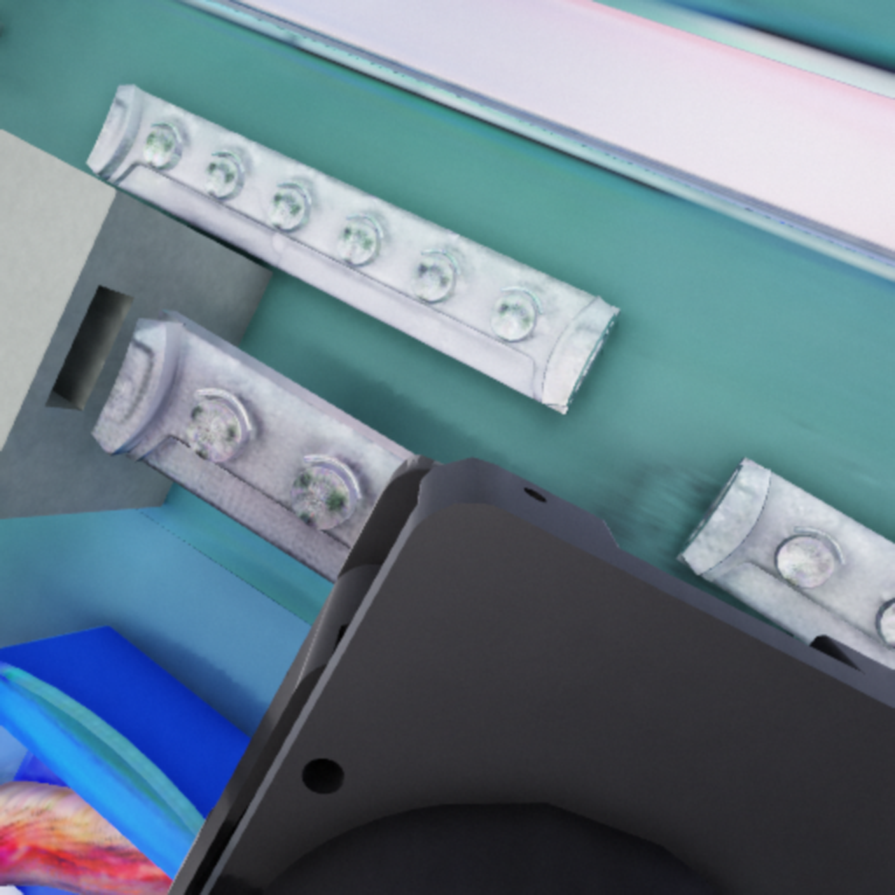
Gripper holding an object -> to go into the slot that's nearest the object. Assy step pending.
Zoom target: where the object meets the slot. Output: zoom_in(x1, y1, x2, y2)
zoom_in(0, 150, 450, 600)
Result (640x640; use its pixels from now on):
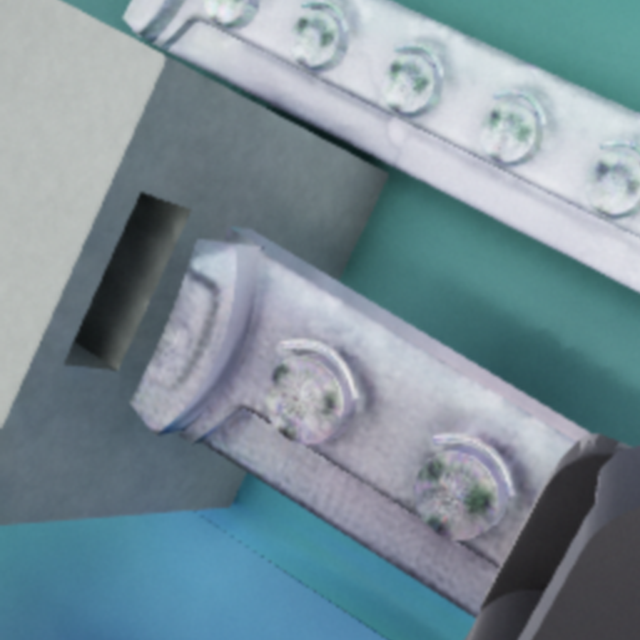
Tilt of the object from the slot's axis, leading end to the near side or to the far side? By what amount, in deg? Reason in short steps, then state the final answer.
If it were straight, the object would be seen about 51° from end-on
It's seen about 59° from end-on
Its rear end leans 59 - 51 = 8° to the far side, so its leading end points to the near side
Answer: Near side, 8 deg
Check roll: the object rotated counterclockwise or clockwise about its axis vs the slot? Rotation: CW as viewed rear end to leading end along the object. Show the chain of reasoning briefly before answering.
Across its leading end, its midline runs from (150, 411) to (227, 226)
Matched to the slot, that would run from (142, 411) to (235, 228)
So it's rolled about 7° counterclockwise
Answer: Counterclockwise
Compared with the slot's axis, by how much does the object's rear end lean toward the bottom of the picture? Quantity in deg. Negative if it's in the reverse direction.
0
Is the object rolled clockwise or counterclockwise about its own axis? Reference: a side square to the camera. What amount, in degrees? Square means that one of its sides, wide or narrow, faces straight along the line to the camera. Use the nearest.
Counterclockwise, 22 deg
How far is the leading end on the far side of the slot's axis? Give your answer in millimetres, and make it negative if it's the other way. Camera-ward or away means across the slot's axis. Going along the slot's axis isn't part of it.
-19.4
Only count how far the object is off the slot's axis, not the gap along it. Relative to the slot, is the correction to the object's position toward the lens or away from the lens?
Away from the lens
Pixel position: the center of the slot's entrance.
(128, 285)
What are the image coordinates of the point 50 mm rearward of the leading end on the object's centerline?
(410, 459)
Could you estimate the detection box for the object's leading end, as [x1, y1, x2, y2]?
[132, 227, 249, 409]
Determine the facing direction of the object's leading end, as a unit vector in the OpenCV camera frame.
[-0.85, -0.51, 0.13]
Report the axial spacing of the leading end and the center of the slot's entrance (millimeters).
33.3 mm
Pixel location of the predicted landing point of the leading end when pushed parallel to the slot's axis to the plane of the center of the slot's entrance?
(64, 244)
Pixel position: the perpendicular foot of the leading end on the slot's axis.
(243, 356)
